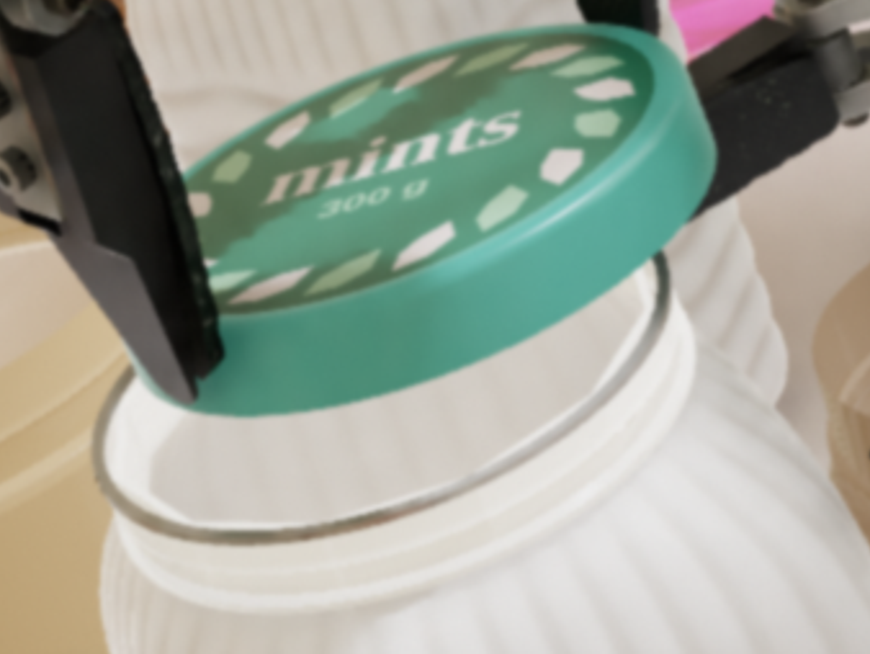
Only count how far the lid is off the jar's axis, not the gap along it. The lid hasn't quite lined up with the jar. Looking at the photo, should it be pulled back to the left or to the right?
It should be pulled back to the left.
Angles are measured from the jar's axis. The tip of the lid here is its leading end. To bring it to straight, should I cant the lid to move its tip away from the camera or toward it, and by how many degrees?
Tip away from the camera, 4°
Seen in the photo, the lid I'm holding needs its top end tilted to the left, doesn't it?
No
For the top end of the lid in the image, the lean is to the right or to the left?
left
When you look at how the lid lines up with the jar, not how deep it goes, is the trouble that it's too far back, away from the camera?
Yes
